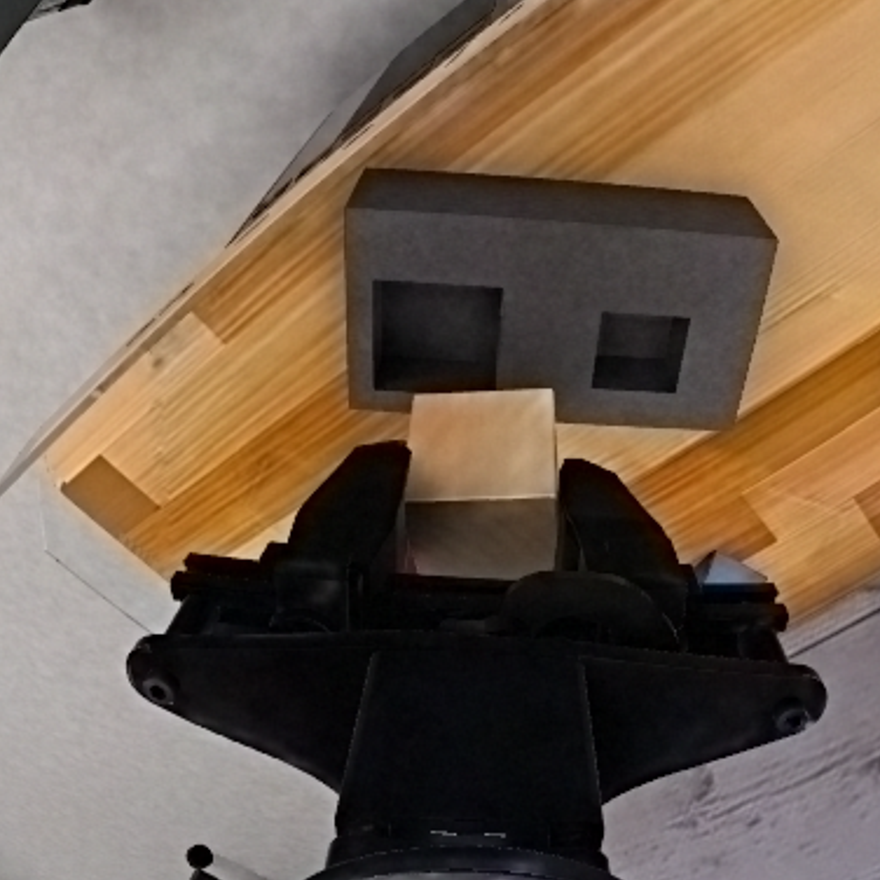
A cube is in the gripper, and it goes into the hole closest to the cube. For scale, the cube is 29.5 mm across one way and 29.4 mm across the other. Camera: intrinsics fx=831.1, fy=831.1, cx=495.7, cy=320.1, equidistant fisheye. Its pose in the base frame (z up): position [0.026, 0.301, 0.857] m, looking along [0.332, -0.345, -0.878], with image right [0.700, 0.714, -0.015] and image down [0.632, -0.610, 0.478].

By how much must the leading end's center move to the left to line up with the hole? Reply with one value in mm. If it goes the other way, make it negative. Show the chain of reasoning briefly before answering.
Leading end at (489, 438), hole at (435, 340)
Gap along the axis ≈ 35.1 mm
Pushed straight in, it lands at (492, 356)
Its miss has a component of 58.0 px to the right
Scale that way ≈ 3.92 px/mm
Offset = 58.0 / 3.92 = 14.8 mm
So: 14.8
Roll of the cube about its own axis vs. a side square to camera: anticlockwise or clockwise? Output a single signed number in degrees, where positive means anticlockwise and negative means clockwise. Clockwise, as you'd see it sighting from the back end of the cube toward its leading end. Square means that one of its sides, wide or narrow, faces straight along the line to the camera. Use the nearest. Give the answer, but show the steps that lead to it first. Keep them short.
Across its leading end, its midline runs from (424, 440) to (556, 435)
Square to the camera, that would run from (423, 434) to (556, 441)
So it's rolled about 8° anticlockwise
So: 8
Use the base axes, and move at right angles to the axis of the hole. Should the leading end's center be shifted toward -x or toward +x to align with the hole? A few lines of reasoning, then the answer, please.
Move to the right ≈ -14.8 mm, along [0.77, 0.64, 0.00]
Move away from the viewer ≈ -3.0 mm, along [0.64, -0.77, 0.00]
x: -14.8 × 0.77 + -3.0 × 0.64 = -13.3 mm
So: -x
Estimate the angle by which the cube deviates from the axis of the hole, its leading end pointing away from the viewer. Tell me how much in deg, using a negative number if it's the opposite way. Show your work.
If it were straight, the cube would be seen about 37° from end-on
It's seen about 46° from end-on
Its back end leans 46 - 37 = 9° away from the viewer, so its leading end points toward the viewer
So: -9
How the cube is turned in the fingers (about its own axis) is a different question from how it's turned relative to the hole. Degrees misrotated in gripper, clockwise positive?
-8°
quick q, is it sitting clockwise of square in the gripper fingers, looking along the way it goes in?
no
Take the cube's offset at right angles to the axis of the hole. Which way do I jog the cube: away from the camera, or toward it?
toward
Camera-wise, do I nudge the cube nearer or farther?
nearer
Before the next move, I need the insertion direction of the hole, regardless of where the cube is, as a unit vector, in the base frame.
[0.00, 0.00, -1.00]
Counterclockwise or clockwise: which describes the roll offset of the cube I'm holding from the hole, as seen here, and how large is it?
Counterclockwise, 9°.
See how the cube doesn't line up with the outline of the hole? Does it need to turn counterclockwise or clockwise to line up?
clockwise
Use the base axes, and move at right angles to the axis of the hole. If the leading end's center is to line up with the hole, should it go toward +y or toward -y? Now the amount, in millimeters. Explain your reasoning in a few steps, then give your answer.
Move to the right ≈ -14.8 mm, along [0.77, 0.64, 0.00]
Move away from the viewer ≈ -3.0 mm, along [0.64, -0.77, 0.00]
y: -14.8 × 0.64 + -3.0 × -0.77 = -7.2 mm
So: -y, 7.2 mm
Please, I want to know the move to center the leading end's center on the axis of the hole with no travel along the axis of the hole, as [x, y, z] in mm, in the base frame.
[-13.3, -7.1, 0.0]
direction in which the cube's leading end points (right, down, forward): [0.03, -0.62, 0.79]
